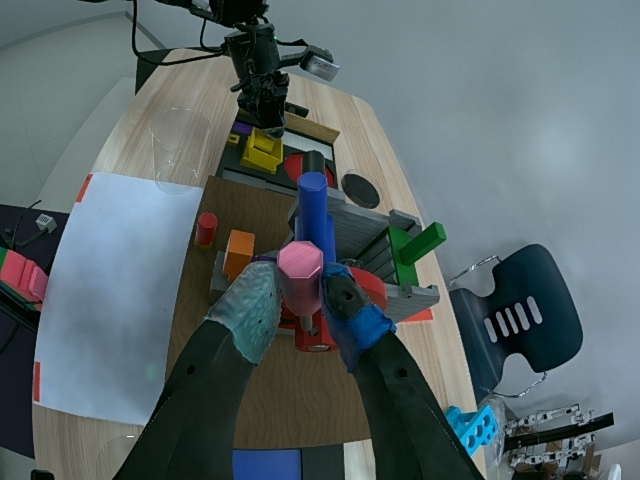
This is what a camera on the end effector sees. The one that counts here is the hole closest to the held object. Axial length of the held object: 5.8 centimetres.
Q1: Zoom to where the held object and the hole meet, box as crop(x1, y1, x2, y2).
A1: crop(240, 250, 340, 350)
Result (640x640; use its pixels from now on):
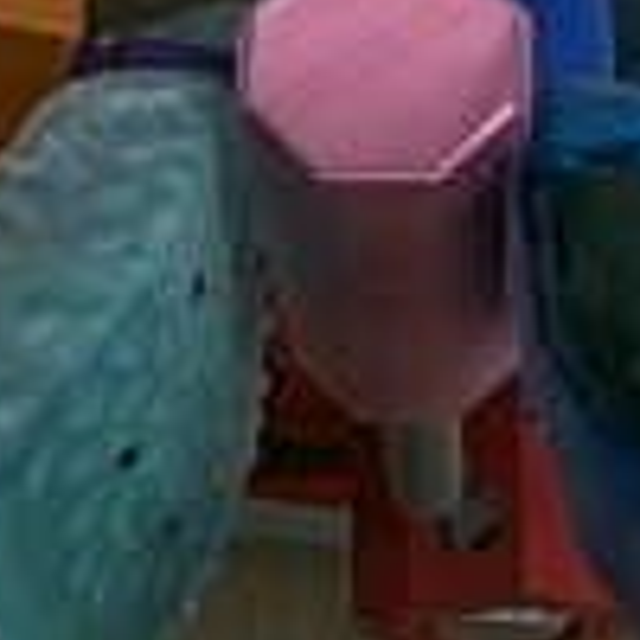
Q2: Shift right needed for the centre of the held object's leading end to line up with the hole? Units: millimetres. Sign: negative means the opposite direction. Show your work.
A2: Leading end at [427, 493], hole at [464, 516]
Gap along the axis ≈ 12.2 mm
Pushed straight in, it lands at [467, 535]
Its miss has a component of 2.5 px right
Scale that way ≈ 12.86 px/mm
Offset = 2.5 / 12.86 = 0.2 mm
Answer: -0.2
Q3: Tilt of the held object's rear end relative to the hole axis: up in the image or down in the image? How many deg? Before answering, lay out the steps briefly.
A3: Leading end at [427, 493]
50 mm back along its center line: [390, 148]
If it were straight, that would be at [156, 197]
The difference has a component of 42.3 px up in the image
At about 20.17 px/mm, that's 42.3 / 20.17 = 2.1 mm
Its rear end leans asin(2.1 / 50) = 2° that way, so its leading end points down in the image
Answer: 2° up
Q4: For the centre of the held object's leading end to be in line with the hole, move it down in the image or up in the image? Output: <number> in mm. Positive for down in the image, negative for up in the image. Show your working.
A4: Leading end at [427, 493], hole at [464, 516]
Gap along the axis ≈ 12.2 mm
Pushed straight in, it lands at [467, 535]
Its miss has a component of 19.2 px down in the image
Scale that way ≈ 12.54 px/mm
Offset = 19.2 / 12.54 = 1.5 mm
Answer: -1.5
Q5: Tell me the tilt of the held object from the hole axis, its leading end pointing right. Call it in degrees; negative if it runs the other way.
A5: -12
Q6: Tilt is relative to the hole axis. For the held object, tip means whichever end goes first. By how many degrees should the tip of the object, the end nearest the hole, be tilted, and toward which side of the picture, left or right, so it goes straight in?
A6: 12° to the right
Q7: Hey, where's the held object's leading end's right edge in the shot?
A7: [459, 494]
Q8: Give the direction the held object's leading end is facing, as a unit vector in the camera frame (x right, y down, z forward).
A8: [-0.01, 0.59, 0.81]
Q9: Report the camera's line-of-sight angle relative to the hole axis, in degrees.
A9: 20
